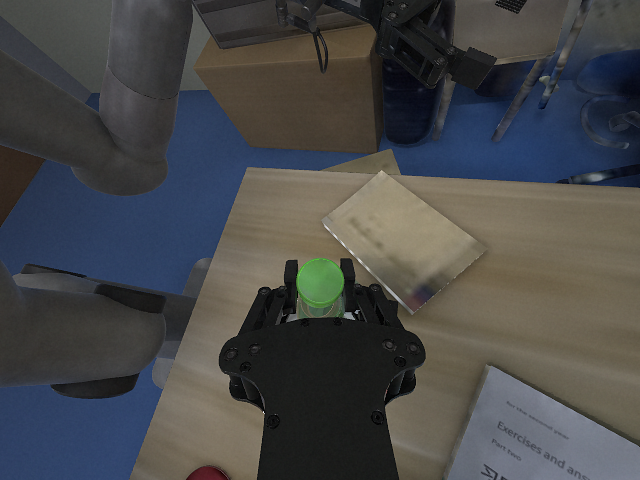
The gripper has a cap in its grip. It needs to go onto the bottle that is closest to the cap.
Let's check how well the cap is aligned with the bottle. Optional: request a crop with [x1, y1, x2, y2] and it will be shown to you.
[270, 230, 380, 340]
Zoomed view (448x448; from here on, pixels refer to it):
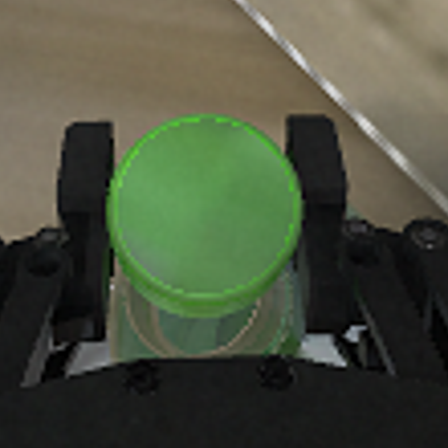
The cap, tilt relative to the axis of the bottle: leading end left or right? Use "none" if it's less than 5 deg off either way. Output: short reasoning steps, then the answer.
Leading end at (202, 224)
10 mm back along its center line: (202, 212)
If it were straight, that would be at (186, 212)
The difference has a component of 15.6 px right
At about 6.18 px/mm, that's 15.6 / 6.18 = 2.5 mm
Its tail end leans asin(2.5 / 10) = 14° that way, so its leading end points left
Answer: left
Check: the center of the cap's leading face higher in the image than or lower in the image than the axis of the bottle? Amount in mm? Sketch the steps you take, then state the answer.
Leading end at (202, 224), bottle at (194, 286)
Gap along the axis ≈ 4.7 mm
Pushed straight on, it lands at (209, 230)
Its miss has a component of 55.8 px up in the image
Scale that way ≈ 6.0 px/mm
Offset = 55.8 / 6.0 = 9.3 mm
Answer: higher, 9.3 mm
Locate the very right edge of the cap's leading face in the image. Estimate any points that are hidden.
(293, 224)
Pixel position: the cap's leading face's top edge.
(202, 136)
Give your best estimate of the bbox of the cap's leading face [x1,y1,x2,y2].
[112, 136, 293, 318]
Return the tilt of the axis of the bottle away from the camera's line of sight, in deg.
17 deg
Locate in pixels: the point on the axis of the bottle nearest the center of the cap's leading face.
(187, 282)
